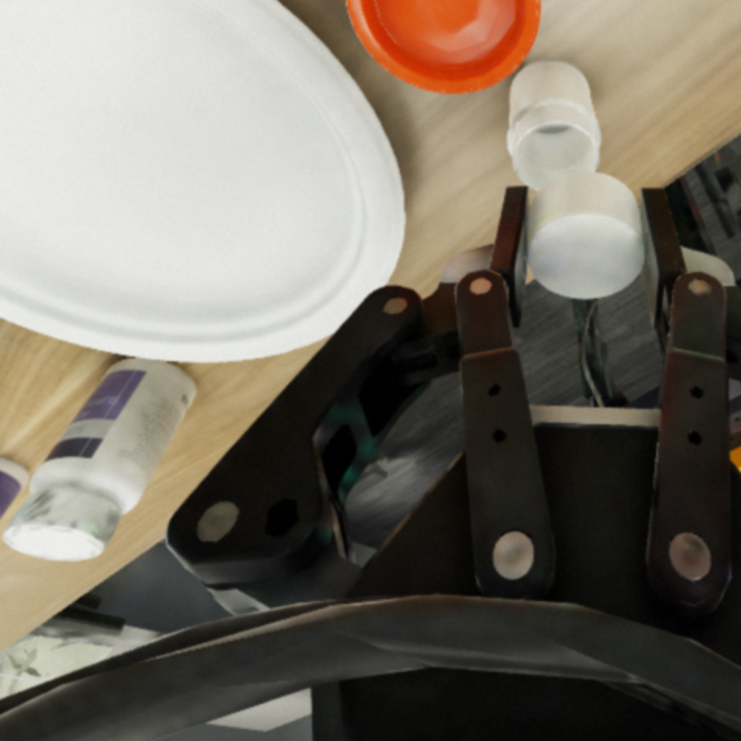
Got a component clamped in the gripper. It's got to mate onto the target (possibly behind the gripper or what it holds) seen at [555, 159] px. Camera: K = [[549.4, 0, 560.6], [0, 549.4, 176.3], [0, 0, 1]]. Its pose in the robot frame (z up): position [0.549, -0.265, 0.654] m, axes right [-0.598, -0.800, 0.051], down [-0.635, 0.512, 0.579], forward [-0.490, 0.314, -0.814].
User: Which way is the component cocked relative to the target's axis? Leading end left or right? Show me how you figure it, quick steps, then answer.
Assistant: Leading end at x=584, y=214
20 mm back along its center line: x=585, y=262
If it were straight, that would be at x=590, y=261
The difference has a component of 4.6 px left
At about 3.68 px/mm, that's 4.6 / 3.68 = 1.2 mm
Its back end leans asin(1.2 / 20) = 3° that way, so its leading end points right
Answer: Right
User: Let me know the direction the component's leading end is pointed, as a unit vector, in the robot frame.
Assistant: [-0.02, -0.06, -1.00]
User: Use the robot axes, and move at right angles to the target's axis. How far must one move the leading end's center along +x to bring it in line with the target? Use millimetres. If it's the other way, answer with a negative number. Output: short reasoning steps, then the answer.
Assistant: Move right ≈ -7.1 mm, along [-0.52, -0.85, 0.00]
Move farther from the camera ≈ -3.3 mm, along [-0.85, 0.52, 0.00]
x: -7.1 × -0.52 + -3.3 × -0.85 = 6.5 mm
Answer: 6.5
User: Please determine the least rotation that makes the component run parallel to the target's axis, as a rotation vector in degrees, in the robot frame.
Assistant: [3, -1, 0]
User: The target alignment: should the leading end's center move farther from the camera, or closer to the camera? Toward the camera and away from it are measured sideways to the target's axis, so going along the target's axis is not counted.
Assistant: Closer
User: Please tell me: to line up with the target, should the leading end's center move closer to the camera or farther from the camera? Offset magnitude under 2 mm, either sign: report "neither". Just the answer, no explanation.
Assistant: Closer
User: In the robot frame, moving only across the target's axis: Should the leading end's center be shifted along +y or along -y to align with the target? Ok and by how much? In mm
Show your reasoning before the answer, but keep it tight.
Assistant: Move right ≈ -7.1 mm, along [-0.52, -0.85, 0.00]
Move farther from the camera ≈ -3.3 mm, along [-0.85, 0.52, 0.00]
y: -7.1 × -0.85 + -3.3 × 0.52 = 4.3 mm
Answer: +y, 4.3 mm
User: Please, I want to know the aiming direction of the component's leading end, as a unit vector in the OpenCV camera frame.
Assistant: [0.01, -0.60, 0.80]
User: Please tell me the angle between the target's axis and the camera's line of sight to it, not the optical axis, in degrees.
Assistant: 34 degrees
